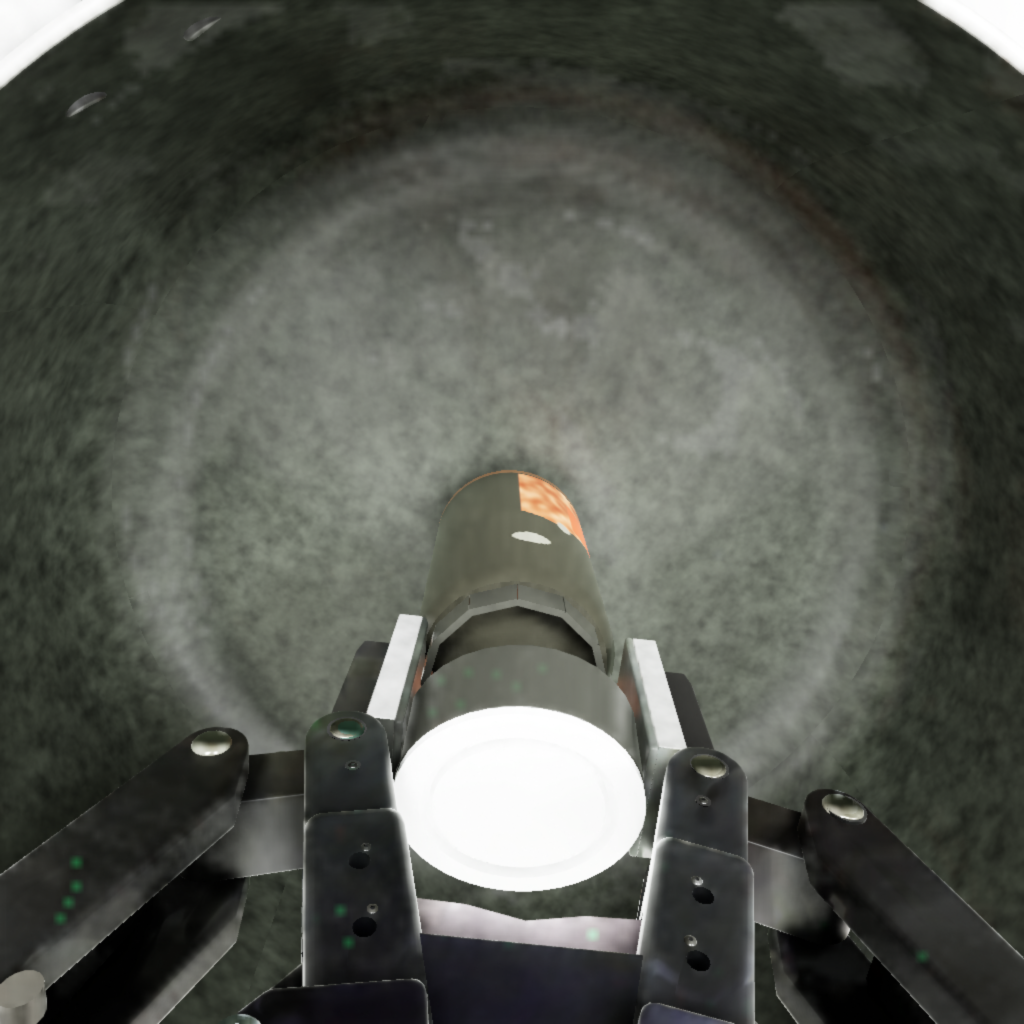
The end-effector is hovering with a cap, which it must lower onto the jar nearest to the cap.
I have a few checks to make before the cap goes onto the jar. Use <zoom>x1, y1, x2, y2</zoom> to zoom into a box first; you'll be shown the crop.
<zoom>400, 510, 790, 900</zoom>
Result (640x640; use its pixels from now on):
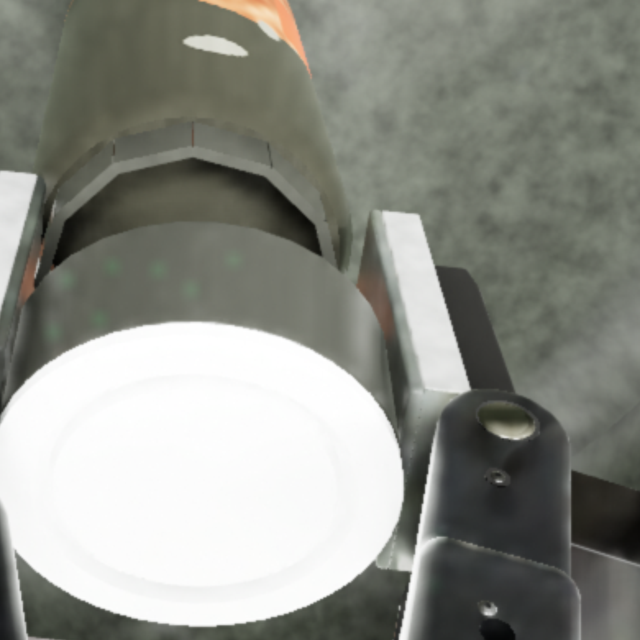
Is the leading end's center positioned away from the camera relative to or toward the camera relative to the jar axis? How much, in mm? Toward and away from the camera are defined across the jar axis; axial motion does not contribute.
4.3 mm away
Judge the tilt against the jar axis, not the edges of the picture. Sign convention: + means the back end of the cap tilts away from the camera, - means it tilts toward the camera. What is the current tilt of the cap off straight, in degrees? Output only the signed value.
+10.6
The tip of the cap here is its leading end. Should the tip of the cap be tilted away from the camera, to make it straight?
Yes
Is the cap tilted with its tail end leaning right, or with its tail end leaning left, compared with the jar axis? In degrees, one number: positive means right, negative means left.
-3.1
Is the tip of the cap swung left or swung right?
It's swung right.
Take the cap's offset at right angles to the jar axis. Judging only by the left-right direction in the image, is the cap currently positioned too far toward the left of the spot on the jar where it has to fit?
No
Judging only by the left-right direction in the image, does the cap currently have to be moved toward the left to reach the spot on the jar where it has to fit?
Yes
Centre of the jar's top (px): (188, 286)
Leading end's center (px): (198, 369)
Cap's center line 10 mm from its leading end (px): (195, 440)
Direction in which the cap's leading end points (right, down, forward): [0.03, -0.48, 0.87]
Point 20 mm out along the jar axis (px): (191, 389)
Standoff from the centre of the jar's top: 10.3 mm
